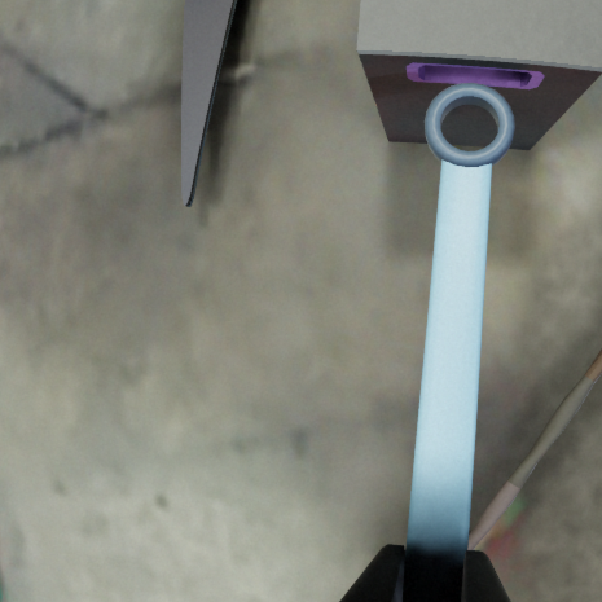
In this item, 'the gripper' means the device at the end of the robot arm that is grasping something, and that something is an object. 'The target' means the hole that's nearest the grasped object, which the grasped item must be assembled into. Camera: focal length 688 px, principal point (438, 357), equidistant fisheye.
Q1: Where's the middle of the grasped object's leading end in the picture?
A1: (472, 86)
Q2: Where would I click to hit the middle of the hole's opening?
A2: (474, 76)
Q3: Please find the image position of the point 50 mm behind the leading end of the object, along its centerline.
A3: (447, 407)
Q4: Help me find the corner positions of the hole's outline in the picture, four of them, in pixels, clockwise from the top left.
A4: (418, 64), (534, 73), (525, 87), (418, 80)
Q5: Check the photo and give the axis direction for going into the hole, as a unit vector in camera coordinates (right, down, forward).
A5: [0.06, -0.99, -0.14]
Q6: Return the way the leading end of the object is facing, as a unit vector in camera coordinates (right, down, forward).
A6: [0.08, -1.00, -0.04]
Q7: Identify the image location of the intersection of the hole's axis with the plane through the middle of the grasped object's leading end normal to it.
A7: (473, 94)
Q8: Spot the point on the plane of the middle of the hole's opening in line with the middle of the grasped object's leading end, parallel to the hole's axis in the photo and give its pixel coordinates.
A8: (473, 67)
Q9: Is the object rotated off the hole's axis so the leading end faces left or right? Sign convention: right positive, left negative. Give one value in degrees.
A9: 1
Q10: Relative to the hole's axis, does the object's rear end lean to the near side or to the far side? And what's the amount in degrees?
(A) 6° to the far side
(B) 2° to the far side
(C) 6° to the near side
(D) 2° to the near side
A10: C
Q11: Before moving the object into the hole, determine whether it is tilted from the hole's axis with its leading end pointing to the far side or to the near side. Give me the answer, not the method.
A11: Far side
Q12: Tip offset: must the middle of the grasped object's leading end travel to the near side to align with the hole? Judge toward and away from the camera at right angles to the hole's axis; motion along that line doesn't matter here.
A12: No
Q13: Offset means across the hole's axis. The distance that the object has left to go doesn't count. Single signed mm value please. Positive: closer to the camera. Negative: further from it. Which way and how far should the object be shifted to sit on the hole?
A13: -5.5
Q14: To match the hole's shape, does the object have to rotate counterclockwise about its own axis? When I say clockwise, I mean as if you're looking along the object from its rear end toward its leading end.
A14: No
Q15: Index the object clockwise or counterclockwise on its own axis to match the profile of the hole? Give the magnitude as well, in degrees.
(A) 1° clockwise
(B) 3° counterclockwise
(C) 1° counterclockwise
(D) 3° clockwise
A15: D
